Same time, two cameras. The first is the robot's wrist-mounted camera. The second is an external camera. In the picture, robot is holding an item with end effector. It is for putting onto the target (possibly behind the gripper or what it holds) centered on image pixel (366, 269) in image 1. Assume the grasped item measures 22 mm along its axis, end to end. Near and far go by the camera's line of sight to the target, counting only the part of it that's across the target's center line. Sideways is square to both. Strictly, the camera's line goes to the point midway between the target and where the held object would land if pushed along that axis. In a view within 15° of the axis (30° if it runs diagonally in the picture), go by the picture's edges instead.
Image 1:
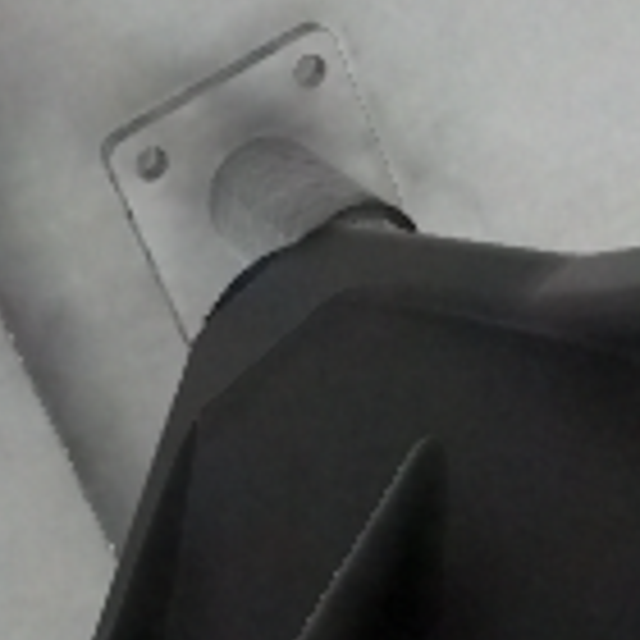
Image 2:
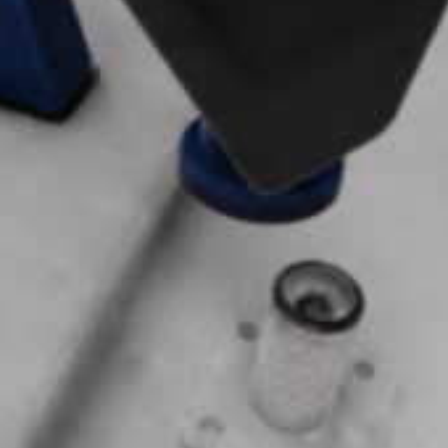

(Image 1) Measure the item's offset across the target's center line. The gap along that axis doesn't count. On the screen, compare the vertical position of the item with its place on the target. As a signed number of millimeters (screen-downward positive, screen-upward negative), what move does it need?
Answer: -6 mm
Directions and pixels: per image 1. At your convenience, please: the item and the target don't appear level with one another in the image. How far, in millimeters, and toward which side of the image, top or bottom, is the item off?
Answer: Toward the bottom, 6 mm
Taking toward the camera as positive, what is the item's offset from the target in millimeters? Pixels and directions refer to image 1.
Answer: 5 mm
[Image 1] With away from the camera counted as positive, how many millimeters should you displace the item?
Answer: 5 mm
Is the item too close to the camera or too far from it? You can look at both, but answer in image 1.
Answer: Too close
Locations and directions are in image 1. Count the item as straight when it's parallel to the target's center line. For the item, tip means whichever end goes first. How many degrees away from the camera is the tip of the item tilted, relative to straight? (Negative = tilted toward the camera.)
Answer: 8°
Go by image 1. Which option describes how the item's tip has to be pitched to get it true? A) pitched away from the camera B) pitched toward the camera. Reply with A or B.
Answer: B
